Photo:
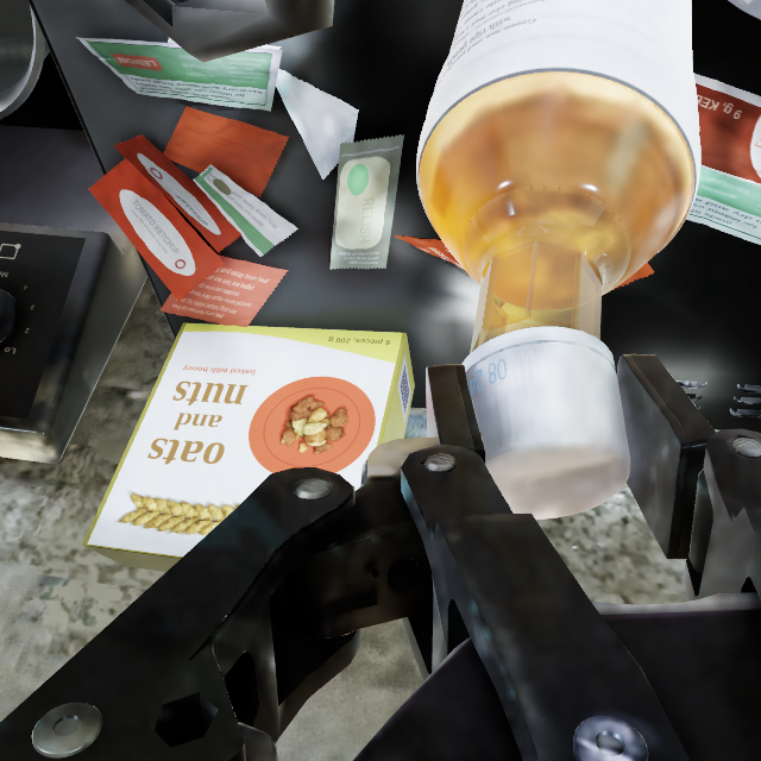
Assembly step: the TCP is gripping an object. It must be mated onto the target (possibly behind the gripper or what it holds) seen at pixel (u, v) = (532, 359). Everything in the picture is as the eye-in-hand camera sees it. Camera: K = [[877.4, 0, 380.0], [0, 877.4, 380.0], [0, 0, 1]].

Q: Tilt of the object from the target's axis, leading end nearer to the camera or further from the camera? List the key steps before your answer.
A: If it were straight, the object would be seen about 50° from end-on
It's seen about 54° from end-on
Its back end leans 54 - 50 = 4° further from the camera, so its leading end points nearer to the camera
Answer: Nearer
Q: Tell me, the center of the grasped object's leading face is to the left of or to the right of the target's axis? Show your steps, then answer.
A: Leading end at (534, 375), target at (532, 359)
Gap along the axis ≈ 4.3 mm
Pushed straight on, it lands at (536, 359)
Its miss has a component of 3.3 px to the right
Scale that way ≈ 5.08 px/mm
Offset = 3.3 / 5.08 = 0.6 mm
Answer: Right
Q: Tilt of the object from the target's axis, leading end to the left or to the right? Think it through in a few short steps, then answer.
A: Leading end at (534, 375)
20 mm back along its center line: (546, 463)
If it were straight, that would be at (528, 459)
The difference has a component of 18.8 px to the right
At about 5.56 px/mm, that's 18.8 / 5.56 = 3.4 mm
Its back end leans asin(3.4 / 20) = 10° that way, so its leading end points to the left
Answer: Left
